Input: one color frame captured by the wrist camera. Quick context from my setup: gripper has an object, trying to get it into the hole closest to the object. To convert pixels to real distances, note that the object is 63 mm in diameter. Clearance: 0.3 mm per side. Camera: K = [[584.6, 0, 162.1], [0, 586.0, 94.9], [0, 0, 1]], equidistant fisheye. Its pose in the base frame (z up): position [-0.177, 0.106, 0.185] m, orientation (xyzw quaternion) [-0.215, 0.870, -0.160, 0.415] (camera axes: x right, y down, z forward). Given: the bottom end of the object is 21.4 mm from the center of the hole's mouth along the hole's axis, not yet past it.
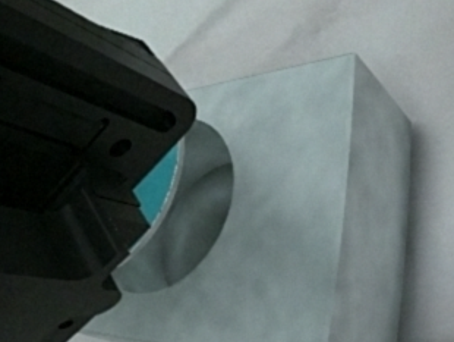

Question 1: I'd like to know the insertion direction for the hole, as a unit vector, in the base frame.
[0.00, 0.00, -1.00]
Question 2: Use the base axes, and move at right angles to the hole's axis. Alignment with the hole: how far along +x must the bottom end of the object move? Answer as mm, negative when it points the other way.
-1
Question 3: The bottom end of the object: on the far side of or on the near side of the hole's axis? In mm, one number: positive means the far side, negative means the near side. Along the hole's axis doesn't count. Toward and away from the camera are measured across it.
1
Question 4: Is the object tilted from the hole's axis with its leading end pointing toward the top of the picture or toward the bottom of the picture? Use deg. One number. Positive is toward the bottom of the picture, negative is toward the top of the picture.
-2.3
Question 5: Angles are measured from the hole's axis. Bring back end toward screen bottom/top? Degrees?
Toward screen top, 2.3°
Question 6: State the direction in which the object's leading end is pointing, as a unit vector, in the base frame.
[-0.03, -0.04, -1.00]
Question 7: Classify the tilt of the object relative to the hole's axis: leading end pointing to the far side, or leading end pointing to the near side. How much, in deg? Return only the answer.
near side, 1.9 deg
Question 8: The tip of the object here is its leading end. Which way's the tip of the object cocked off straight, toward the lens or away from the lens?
Toward
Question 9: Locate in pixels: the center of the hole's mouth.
(156, 202)
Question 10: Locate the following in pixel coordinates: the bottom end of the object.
(110, 178)
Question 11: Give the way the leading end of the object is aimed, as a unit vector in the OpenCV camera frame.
[0.69, 0.43, 0.58]
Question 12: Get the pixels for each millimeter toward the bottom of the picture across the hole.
2.9
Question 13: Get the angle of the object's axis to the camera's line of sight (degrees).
54.8 deg
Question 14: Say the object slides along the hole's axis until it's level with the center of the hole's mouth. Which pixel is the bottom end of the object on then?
(155, 201)
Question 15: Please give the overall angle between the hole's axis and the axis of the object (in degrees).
3.0 deg
